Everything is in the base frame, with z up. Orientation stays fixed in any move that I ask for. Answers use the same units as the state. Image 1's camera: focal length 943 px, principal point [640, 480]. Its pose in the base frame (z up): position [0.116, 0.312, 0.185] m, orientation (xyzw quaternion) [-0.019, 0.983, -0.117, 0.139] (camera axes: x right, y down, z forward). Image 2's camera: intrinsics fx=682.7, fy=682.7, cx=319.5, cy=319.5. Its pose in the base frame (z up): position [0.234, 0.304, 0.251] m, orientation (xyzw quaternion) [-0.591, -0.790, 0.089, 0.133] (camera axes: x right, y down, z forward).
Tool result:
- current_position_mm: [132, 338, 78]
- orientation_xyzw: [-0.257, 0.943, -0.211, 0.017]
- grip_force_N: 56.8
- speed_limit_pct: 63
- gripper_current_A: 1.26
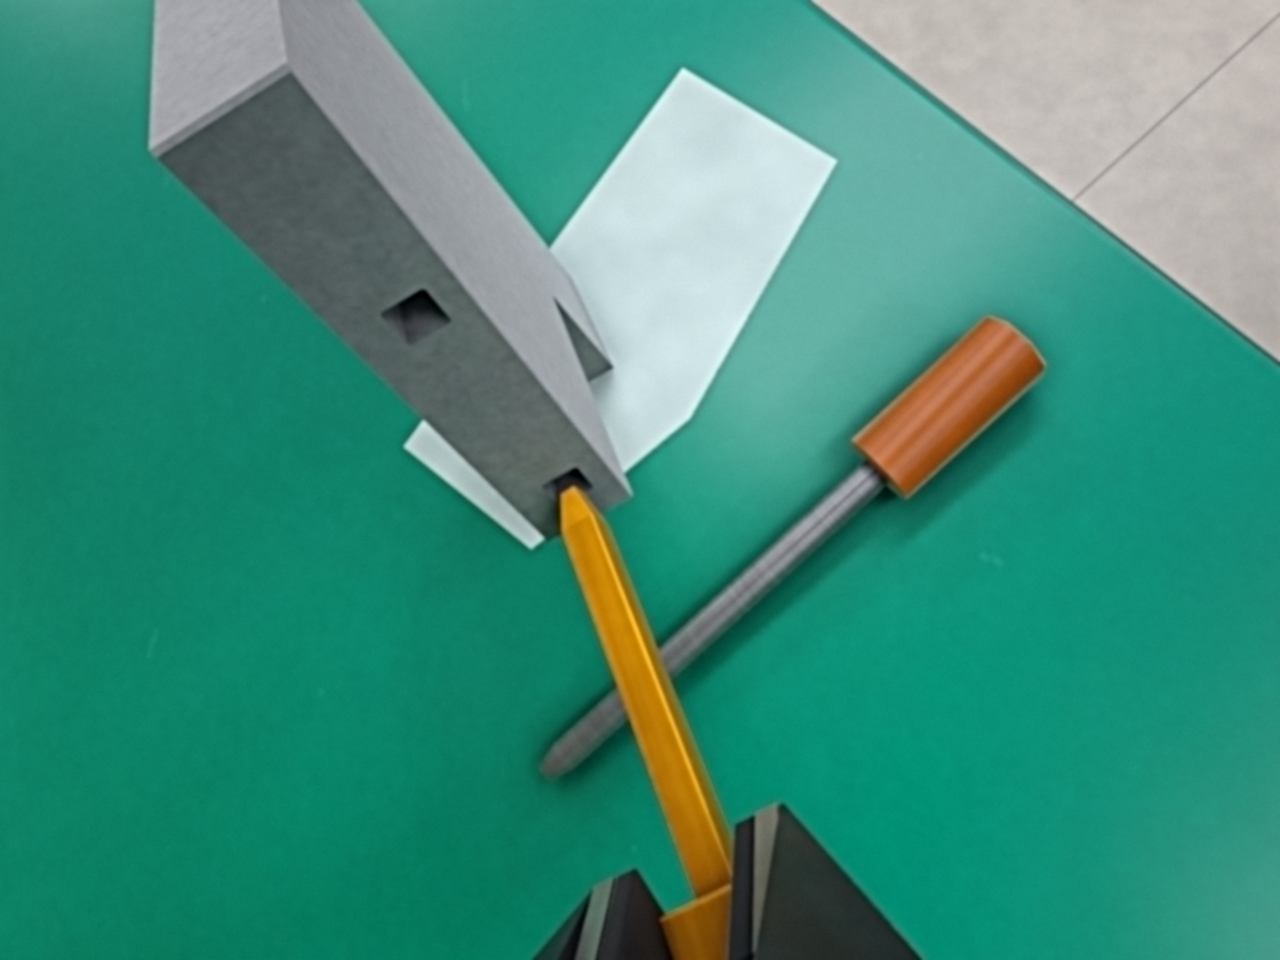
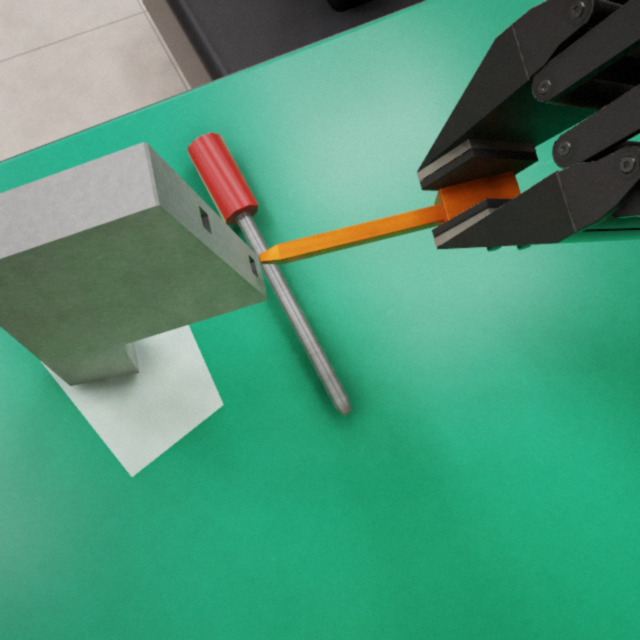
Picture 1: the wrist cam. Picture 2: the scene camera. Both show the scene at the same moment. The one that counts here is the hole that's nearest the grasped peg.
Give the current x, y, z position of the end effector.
[132, 338, 78]

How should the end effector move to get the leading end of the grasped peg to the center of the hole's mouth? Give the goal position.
[134, 337, 75]

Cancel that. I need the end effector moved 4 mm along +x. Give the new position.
[136, 338, 78]
